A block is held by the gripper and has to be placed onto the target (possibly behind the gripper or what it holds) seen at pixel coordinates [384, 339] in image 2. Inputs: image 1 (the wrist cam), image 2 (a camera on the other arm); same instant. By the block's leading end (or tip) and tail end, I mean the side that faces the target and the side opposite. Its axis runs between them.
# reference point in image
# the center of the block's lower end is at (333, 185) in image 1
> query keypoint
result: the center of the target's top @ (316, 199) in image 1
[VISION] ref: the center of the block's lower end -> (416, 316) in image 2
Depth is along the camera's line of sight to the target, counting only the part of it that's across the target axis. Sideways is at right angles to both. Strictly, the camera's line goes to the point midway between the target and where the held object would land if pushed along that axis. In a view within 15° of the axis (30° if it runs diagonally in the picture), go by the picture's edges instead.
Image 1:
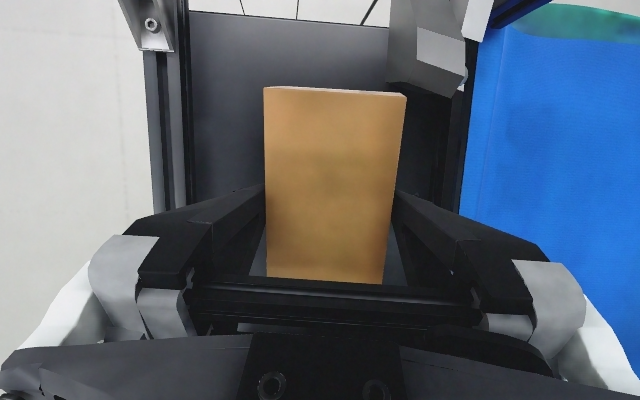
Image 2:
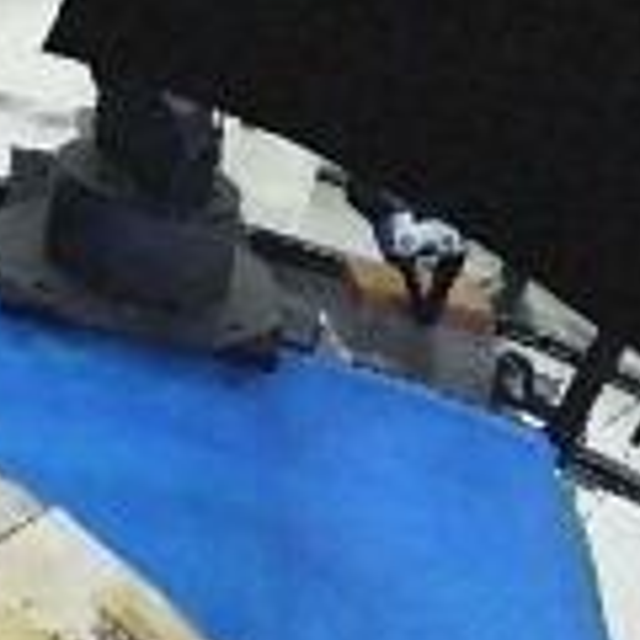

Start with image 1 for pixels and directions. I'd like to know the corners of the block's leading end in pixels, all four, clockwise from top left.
(280, 85), (400, 92), (376, 267), (279, 260)
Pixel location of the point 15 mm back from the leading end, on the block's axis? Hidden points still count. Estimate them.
(333, 194)
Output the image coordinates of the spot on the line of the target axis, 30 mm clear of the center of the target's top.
(320, 208)
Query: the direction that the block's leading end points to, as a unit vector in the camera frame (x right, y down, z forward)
[0.05, -0.35, 0.94]
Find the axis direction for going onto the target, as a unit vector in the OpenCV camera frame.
[-0.08, -0.19, 0.98]
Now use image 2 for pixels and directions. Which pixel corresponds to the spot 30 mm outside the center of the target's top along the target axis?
(395, 309)
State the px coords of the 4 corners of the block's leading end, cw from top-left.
(342, 287), (469, 312), (491, 348), (358, 321)
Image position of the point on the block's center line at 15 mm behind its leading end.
(418, 299)
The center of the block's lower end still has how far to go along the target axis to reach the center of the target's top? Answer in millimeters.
Hard to tell from this far: probably 0 to 90 mm. A closer look would help.
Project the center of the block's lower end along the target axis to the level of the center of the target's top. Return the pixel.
(402, 349)
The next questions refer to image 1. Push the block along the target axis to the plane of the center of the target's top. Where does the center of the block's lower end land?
(327, 178)
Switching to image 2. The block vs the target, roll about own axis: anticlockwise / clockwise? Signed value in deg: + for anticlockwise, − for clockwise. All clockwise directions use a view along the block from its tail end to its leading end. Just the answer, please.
-1
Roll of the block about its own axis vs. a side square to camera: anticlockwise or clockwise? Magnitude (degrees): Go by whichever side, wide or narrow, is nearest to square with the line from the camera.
anticlockwise, 17°
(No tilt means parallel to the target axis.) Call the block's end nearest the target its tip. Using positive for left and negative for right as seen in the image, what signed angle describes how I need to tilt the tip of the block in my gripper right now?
11°
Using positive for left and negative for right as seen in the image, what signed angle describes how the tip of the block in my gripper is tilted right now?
-11°
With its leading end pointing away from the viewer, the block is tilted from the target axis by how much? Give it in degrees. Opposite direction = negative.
-3
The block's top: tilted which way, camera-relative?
Away from the camera.
